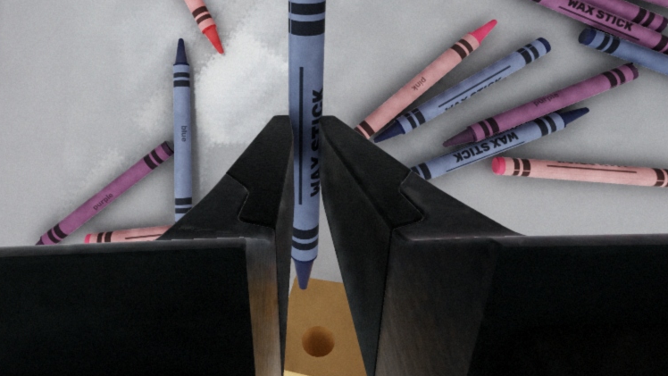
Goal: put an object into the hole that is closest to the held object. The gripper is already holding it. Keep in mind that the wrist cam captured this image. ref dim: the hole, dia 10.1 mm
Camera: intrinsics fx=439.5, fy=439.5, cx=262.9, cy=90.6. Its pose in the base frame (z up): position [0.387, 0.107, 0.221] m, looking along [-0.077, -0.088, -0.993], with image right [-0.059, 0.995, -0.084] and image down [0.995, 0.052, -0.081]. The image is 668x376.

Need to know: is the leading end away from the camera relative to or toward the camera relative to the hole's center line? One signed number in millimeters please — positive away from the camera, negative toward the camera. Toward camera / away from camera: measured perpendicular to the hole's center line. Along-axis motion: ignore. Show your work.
Leading end at [303, 287], hole at [318, 341]
Gap along the axis ≈ 19.0 mm
Pushed straight in, it lands at [310, 330]
Its miss has a component of 11.9 px away from the camera
Scale that way ≈ 2.97 px/mm
Offset = 11.9 / 2.97 = 4.0 mm
So: +4.0

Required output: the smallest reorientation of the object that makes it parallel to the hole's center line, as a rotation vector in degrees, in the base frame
[3, 2, 6]

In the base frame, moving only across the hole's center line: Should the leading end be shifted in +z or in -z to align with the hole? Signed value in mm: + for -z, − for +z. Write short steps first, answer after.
Move right ≈ 1.9 mm, along [-0.21, 0.98, -0.04]
Move away from the camera ≈ -4.0 mm, along [-0.48, -0.14, -0.87]
z: 1.9 × -0.04 + -4.0 × -0.87 = 3.4 mm
So: -3.4

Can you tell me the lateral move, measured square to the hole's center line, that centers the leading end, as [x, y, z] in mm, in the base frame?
[1.5, 2.4, 3.4]

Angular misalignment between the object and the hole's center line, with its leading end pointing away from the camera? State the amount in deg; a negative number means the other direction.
0

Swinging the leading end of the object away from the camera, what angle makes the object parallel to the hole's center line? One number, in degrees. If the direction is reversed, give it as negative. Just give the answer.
0

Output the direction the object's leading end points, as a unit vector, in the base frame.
[0.88, 0.04, -0.48]

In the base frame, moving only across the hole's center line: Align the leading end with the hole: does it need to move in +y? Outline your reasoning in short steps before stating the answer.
Move right ≈ 1.9 mm, along [-0.21, 0.98, -0.04]
Move away from the camera ≈ -4.0 mm, along [-0.48, -0.14, -0.87]
y: 1.9 × 0.98 + -4.0 × -0.14 = 2.4 mm
So: yes
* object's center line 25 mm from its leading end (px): [304, 220]
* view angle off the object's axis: 42°
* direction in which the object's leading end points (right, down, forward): [0.03, 0.91, 0.40]
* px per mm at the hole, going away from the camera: 3.1
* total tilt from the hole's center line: 7°
